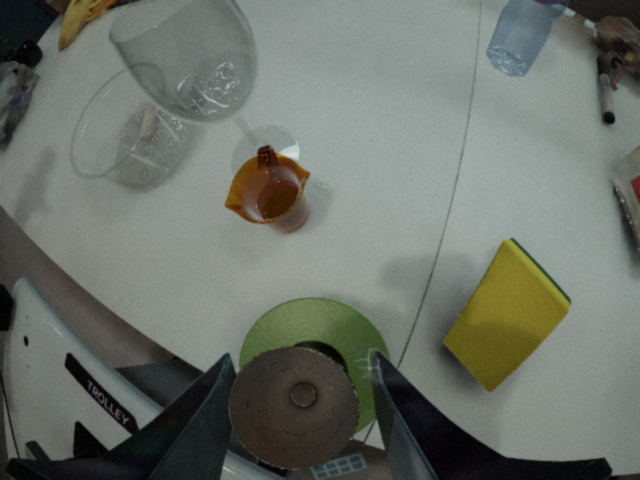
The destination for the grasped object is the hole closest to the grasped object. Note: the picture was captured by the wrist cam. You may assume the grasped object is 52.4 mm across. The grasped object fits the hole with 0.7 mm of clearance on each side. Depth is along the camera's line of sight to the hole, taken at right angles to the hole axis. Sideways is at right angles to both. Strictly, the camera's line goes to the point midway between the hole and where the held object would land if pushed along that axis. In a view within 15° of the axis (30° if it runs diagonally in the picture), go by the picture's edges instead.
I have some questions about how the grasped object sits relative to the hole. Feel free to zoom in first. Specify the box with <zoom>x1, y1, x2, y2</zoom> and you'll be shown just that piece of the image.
<zoom>180, 280, 380, 480</zoom>
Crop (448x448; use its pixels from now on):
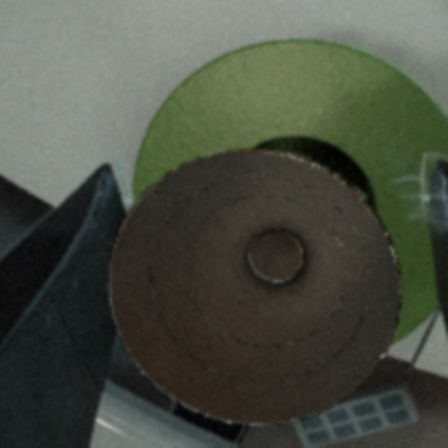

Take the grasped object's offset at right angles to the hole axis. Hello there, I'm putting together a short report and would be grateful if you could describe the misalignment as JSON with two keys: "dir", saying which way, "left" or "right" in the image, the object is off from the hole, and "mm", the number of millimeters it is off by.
{"dir": "right", "mm": 3}

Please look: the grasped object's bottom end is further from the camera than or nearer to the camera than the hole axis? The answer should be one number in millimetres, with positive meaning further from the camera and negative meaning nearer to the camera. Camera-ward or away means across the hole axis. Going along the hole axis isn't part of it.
3

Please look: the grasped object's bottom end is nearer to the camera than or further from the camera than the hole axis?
further

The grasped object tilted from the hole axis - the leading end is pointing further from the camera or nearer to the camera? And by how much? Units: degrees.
further, 14 degrees

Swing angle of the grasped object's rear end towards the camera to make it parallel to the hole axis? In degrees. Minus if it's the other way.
-14

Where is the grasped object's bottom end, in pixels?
(295, 230)

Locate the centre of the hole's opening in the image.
(296, 212)

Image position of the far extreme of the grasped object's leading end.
(252, 294)

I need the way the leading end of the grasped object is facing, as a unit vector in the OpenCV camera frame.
[0.02, 0.39, 0.92]

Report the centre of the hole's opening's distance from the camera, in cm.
23.2 cm

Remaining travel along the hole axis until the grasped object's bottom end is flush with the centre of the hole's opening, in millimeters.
Unclear at this size: roughly 0 to 22 mm. A closer look would help.

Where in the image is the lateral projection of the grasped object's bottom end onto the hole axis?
(292, 217)

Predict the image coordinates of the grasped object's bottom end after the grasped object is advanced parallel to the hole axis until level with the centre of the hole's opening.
(298, 224)
